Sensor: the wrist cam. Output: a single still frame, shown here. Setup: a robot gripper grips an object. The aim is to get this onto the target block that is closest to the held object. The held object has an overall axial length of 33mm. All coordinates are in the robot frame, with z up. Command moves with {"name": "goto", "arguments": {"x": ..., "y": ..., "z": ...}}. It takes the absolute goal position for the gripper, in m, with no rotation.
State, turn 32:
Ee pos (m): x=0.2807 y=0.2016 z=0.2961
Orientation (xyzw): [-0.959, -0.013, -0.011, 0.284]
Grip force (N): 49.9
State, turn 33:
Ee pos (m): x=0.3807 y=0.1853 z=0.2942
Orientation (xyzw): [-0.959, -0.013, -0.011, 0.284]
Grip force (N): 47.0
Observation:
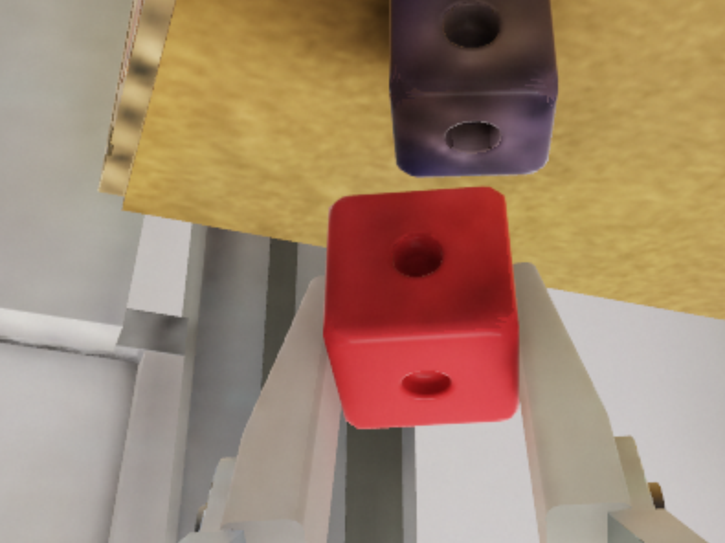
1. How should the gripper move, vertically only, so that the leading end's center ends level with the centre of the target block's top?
{"name": "goto", "arguments": {"x": 0.3807, "y": 0.1853, "z": 0.2693}}

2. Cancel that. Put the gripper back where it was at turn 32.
{"name": "goto", "arguments": {"x": 0.2807, "y": 0.2016, "z": 0.2961}}

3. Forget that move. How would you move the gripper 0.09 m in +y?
{"name": "goto", "arguments": {"x": 0.3807, "y": 0.2753, "z": 0.2942}}
